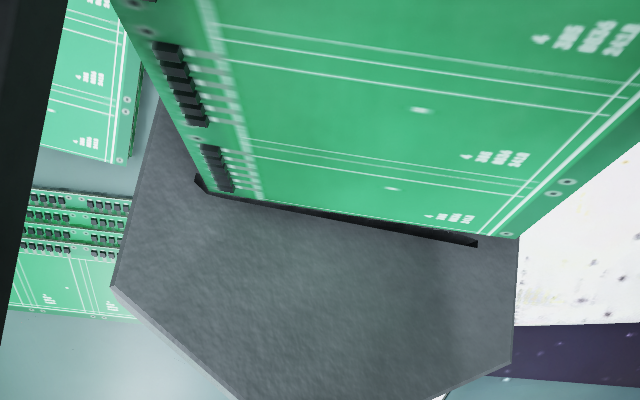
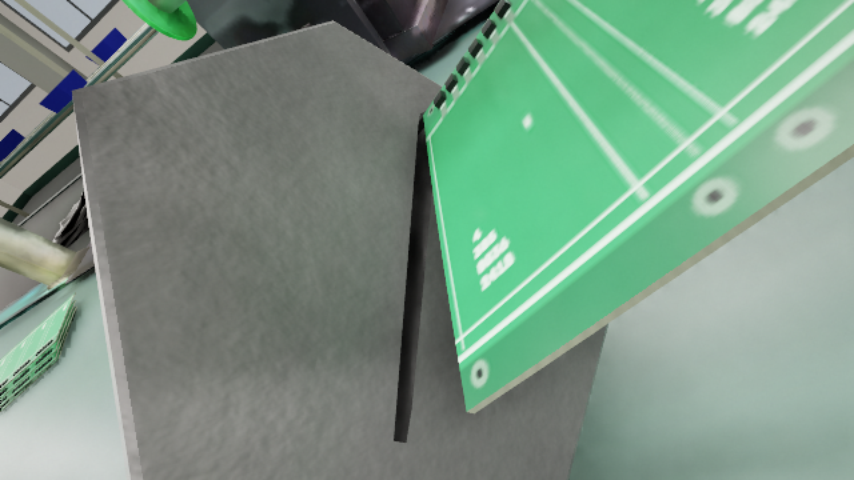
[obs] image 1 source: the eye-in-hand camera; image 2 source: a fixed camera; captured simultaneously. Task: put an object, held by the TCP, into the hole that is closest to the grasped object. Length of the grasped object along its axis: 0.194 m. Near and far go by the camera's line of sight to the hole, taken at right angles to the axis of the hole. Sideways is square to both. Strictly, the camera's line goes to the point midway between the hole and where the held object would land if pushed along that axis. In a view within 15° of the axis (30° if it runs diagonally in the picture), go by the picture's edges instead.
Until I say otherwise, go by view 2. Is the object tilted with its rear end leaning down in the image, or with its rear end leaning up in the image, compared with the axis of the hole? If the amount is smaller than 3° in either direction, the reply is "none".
up

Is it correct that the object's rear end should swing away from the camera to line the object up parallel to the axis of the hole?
no

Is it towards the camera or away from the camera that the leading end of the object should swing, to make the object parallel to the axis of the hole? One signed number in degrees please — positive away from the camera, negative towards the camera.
+13

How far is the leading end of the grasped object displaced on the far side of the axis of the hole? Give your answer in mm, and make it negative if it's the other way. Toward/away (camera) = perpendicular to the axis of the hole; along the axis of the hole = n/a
-3

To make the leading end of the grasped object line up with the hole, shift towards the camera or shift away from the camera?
away
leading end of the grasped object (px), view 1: [360, 213]
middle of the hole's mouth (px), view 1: [343, 212]
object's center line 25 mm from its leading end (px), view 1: [368, 181]
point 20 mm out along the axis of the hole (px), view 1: [368, 193]
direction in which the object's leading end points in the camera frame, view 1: [-0.01, 0.31, 0.95]
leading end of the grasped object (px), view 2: [438, 209]
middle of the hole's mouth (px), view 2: [421, 233]
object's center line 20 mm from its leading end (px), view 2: [505, 129]
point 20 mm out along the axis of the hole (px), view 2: [477, 184]
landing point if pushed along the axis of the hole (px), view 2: [409, 235]
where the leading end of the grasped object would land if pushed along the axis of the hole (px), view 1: [347, 222]
